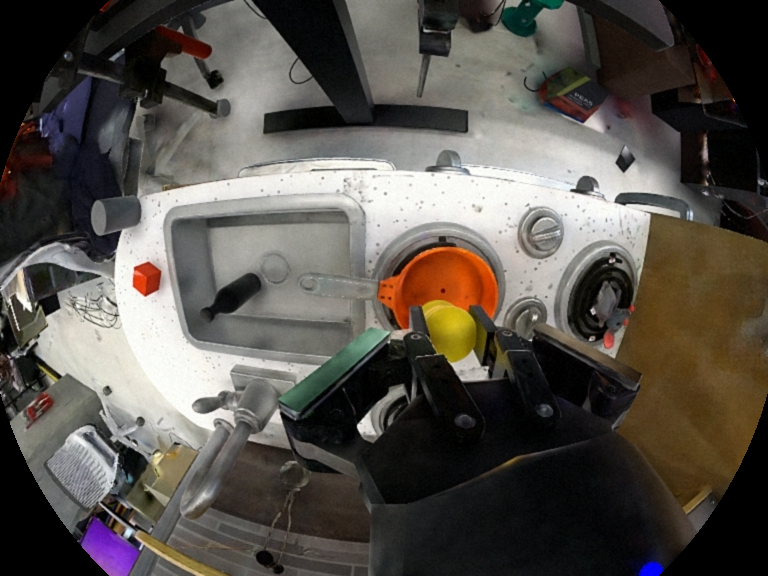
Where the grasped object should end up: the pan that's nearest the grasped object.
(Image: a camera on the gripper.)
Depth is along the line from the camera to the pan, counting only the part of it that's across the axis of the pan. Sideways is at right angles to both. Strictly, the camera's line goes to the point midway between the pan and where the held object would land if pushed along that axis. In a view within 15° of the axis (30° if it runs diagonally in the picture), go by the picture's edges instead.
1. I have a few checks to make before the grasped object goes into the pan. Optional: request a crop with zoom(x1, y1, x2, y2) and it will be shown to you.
zoom(280, 150, 530, 400)
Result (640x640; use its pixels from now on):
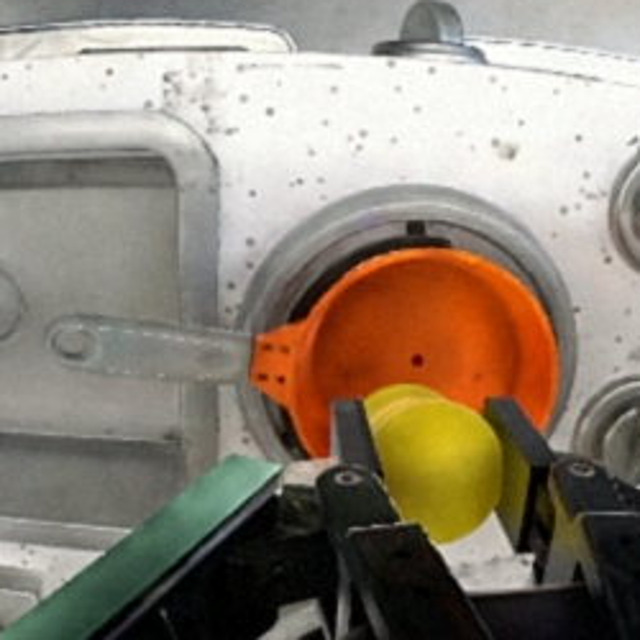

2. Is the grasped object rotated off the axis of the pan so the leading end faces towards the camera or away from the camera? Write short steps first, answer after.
If it were straight, the grasped object would be seen about 28° from end-on
It's seen about 13° from end-on
Its rear end leans 28 - 13 = 15° towards the camera, so its leading end points away from the camera
=> away

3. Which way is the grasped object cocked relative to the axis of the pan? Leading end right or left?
left

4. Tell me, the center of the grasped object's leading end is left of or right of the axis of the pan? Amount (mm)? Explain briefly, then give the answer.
Leading end at (404, 446), pan at (426, 386)
Gap along the axis ≈ 33.8 mm
Pushed straight in, it lands at (389, 399)
Its miss has a component of 39.5 px left
Scale that way ≈ 3.12 px/mm
Offset = 39.5 / 3.12 = 12.7 mm
=> left, 12.7 mm

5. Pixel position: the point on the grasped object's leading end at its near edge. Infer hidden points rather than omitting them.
(379, 389)

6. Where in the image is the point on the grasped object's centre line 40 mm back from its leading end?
(434, 474)

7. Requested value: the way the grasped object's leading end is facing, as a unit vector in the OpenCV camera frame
[0.03, -0.03, 1.00]

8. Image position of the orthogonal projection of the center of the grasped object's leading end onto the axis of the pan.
(447, 431)

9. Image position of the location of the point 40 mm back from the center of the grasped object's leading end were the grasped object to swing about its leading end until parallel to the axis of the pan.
(428, 524)
